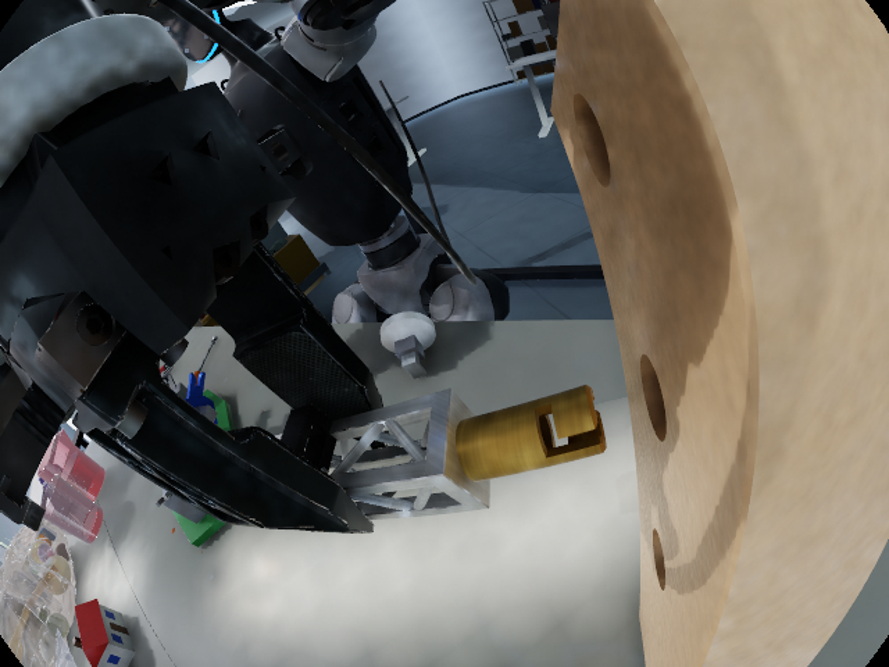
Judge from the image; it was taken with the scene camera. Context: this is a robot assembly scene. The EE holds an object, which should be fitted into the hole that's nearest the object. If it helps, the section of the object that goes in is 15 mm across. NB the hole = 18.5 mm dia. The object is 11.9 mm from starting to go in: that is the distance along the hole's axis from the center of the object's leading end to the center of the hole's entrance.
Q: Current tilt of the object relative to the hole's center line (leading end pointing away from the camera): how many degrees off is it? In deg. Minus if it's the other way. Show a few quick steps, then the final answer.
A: Leading end at [598, 417]
50 mm back along its center line: [401, 463]
If it were straight, that would be at [386, 455]
The difference has a component of 11.9 px further from the camera
At about 1.92 px/mm, that's 11.9 / 1.92 = 6.2 mm
Its rear end leans asin(6.2 / 50) = 7° that way, so its leading end points nearer to the camera
So: -7

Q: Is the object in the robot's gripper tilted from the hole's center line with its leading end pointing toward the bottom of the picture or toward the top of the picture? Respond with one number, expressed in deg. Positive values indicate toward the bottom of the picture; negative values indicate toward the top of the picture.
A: -3
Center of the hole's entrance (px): [652, 398]
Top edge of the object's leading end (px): [589, 383]
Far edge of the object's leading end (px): [601, 416]
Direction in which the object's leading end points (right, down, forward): [0.86, -0.32, -0.39]
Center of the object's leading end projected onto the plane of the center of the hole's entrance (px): [652, 403]
